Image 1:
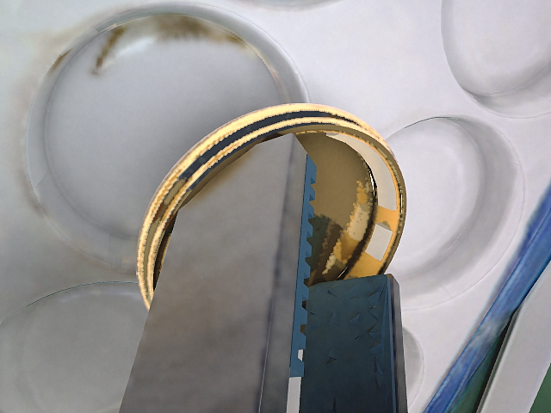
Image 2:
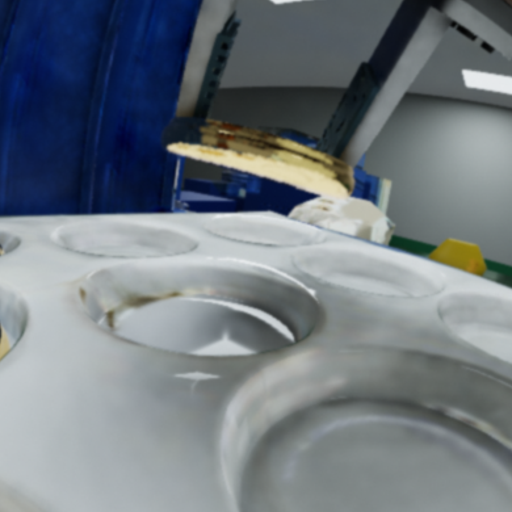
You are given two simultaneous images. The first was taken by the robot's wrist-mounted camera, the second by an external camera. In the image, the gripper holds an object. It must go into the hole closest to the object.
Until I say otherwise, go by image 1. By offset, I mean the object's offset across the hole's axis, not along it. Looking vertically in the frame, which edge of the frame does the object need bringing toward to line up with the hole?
The top edge

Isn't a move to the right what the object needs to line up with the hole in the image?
No

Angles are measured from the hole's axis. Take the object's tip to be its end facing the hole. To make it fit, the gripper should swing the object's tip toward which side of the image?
Right

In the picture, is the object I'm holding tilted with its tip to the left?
Yes

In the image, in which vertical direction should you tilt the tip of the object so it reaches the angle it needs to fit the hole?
Down

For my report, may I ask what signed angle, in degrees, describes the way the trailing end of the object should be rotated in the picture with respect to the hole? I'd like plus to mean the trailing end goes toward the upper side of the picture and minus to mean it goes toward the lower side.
+5.7°
